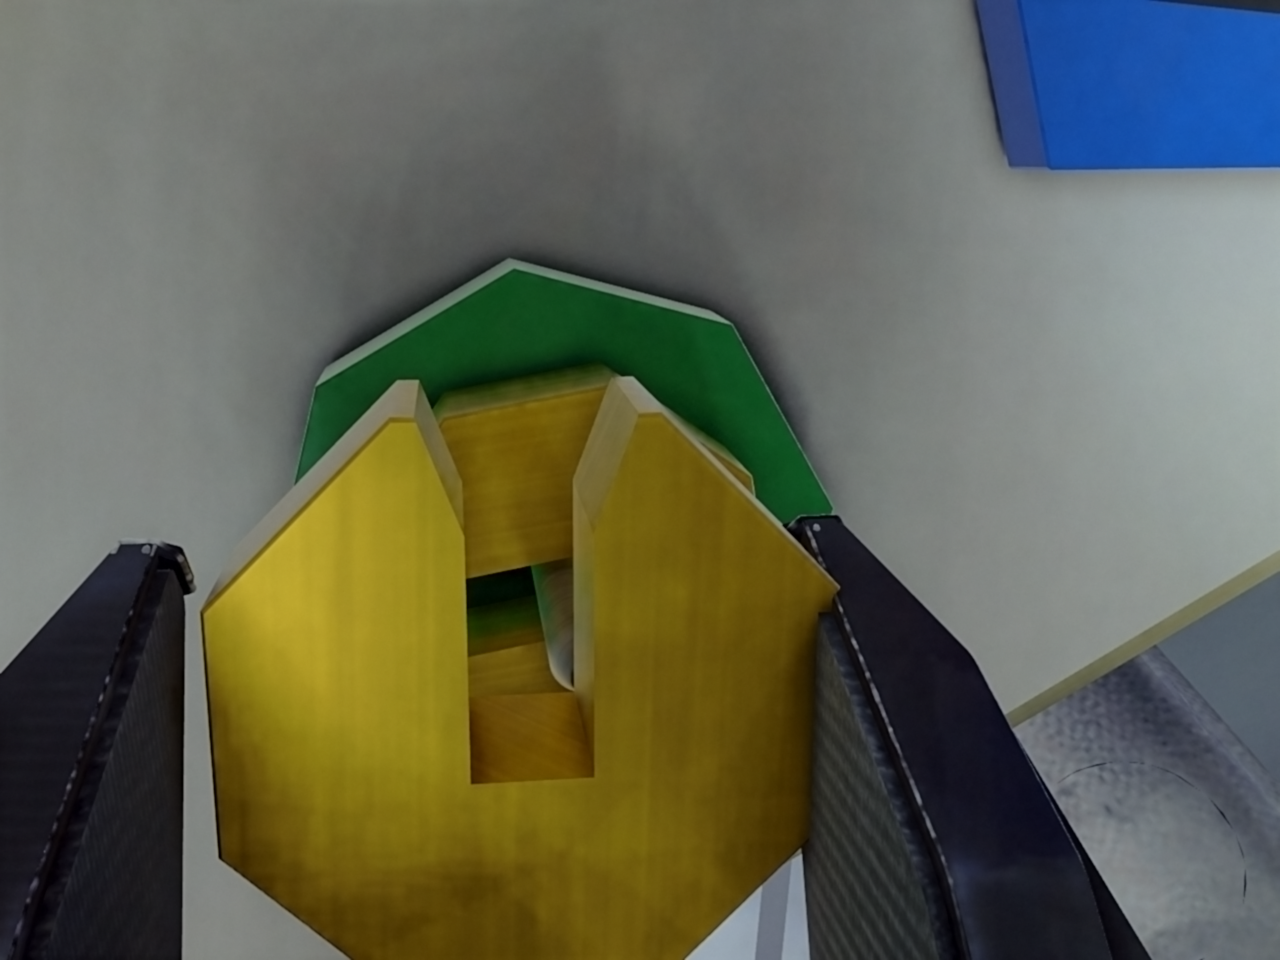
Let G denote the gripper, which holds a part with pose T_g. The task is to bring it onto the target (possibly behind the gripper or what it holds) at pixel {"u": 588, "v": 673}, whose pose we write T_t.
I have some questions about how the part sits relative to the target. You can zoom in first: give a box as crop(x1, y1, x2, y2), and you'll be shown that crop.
crop(0, 230, 730, 960)
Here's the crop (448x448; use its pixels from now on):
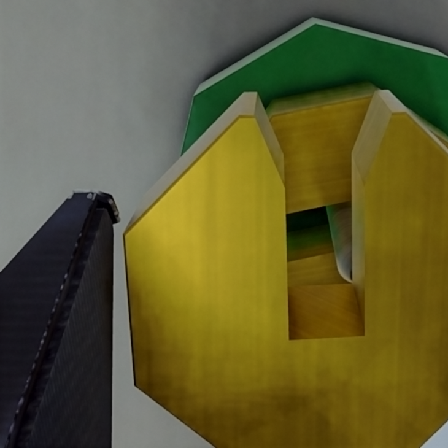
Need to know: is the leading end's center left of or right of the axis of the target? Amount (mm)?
left, 4.3 mm
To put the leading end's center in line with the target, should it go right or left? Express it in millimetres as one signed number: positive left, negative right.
-4.3
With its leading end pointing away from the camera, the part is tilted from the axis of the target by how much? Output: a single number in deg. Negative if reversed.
0
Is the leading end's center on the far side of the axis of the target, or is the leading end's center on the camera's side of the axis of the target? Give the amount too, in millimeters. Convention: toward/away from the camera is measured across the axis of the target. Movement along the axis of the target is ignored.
camera's side, 7.2 mm
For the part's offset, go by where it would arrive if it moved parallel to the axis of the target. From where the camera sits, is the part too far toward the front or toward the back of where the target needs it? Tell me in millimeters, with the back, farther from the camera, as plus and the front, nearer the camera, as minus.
-7.2 mm
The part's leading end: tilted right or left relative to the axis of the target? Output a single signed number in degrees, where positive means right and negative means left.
0
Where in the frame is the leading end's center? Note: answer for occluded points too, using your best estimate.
x=319, y=254
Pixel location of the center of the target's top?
x=361, y=271
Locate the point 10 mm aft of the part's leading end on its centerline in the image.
x=324, y=290
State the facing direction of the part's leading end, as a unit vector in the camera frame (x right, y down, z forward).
[-0.14, -0.23, 0.96]
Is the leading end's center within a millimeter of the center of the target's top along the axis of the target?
no
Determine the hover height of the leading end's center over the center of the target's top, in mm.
9.9 mm
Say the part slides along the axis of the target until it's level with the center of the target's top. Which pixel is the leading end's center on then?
x=315, y=225
